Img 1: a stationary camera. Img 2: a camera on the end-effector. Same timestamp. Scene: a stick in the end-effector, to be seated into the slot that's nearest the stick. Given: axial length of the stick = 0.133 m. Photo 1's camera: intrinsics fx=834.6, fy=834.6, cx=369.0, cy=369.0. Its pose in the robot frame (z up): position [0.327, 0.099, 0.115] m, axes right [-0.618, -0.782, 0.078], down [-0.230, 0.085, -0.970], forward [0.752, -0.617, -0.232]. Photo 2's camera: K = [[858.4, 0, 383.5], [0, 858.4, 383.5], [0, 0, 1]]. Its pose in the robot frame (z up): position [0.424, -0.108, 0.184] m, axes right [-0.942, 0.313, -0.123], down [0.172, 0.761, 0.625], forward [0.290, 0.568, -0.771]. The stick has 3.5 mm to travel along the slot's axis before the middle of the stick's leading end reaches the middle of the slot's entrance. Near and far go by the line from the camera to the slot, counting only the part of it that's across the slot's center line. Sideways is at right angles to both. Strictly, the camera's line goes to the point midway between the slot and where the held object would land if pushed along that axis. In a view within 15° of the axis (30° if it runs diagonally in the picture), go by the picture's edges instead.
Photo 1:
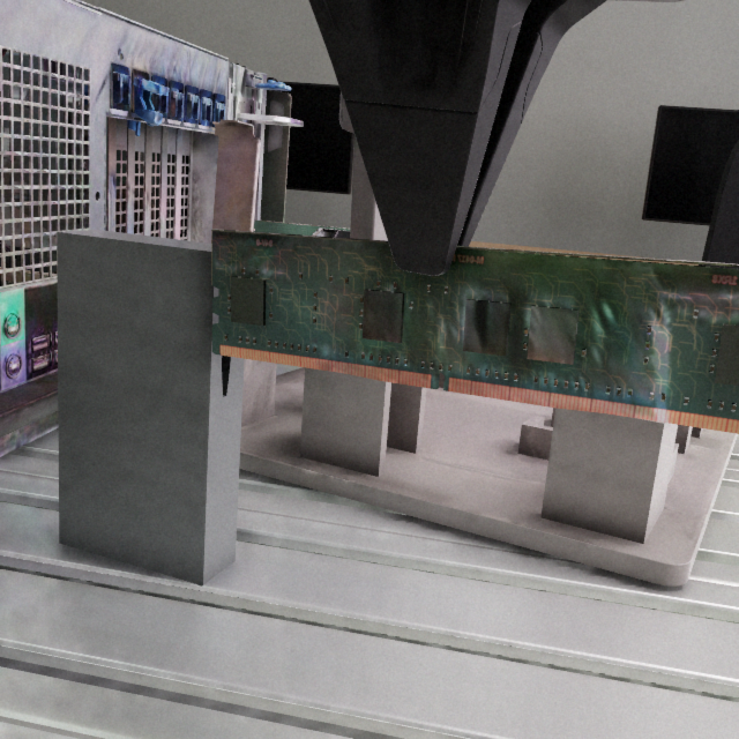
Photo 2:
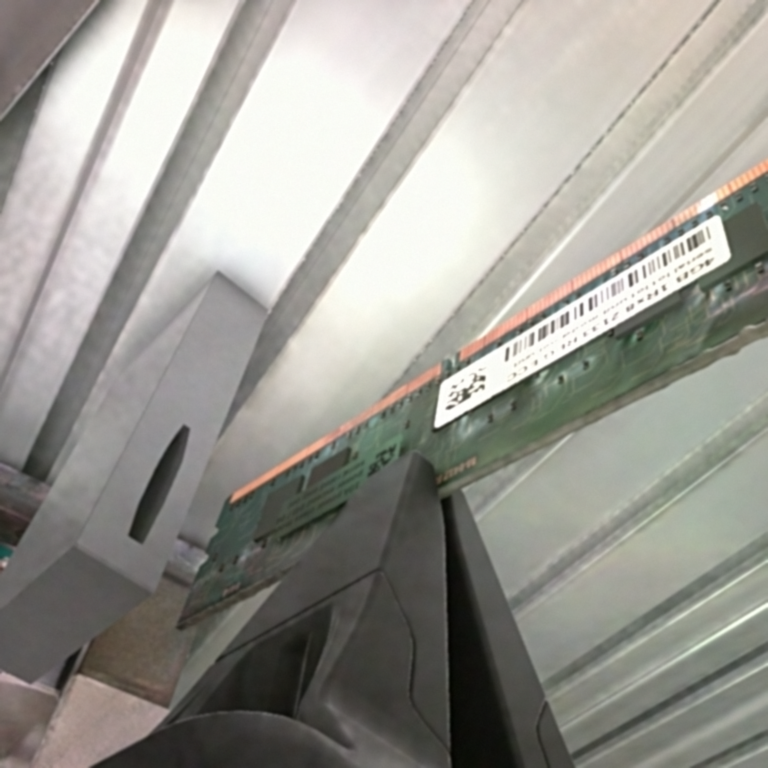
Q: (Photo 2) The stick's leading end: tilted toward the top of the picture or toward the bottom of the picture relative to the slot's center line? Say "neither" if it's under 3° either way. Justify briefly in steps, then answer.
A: Leading end at (204, 560)
50 mm back along its center line: (392, 452)
If it were straight, that would be at (379, 431)
The difference has a component of 24.0 px toward the bottom of the picture
At about 6.25 px/mm, that's 24.0 / 6.25 = 3.8 mm
Its back end leans asin(3.8 / 50) = 4° that way, so its leading end points toward the top of the picture
Final answer: Up
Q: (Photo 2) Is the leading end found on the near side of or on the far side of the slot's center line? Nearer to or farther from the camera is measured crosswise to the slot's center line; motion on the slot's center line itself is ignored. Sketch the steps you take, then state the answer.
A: Photo 2: leading end at (204, 560), slot at (162, 479)
Photo 1: leading end at (213, 292), slot at (227, 338)
Let g be the gap along the axis, d the offset away from photo 2's camera, and s the offset downward in photo 2
s ≈ 17.5 mm
In photo 2 it looks -4.3 mm out along the axis: 0.68 g + 0.73 d - 0.05 s = -4.3
In photo 1 it looks -5.2 mm out along the axis: 0.86 g - 0.08 d - 0.51 s = -5.2
Solving: g = 3.6 mm, d = -8.0 mm
Final answer: Near side
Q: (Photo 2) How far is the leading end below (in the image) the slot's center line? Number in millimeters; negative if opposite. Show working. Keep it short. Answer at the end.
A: Leading end at (204, 560), slot at (162, 479)
Gap along the axis ≈ 3.5 mm
Pushed straight in, it lands at (194, 567)
Its miss has a component of 89.3 px toward the bottom of the picture
Scale that way ≈ 5.09 px/mm
Offset = 89.3 / 5.09 = 17.5 mm
Final answer: +17.5
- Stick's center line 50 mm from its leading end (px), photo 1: (398, 312)
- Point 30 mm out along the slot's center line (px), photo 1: (329, 355)
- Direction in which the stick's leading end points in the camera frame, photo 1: [-0.90, -0.13, 0.42]
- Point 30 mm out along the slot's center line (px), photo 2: (250, 402)
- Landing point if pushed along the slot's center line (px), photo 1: (201, 290)
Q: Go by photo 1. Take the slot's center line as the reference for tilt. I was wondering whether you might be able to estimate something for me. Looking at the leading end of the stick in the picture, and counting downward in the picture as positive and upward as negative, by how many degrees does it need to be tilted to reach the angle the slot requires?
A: -2°
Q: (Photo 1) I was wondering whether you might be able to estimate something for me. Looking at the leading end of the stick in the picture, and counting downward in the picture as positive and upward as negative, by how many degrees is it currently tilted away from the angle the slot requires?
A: +2°
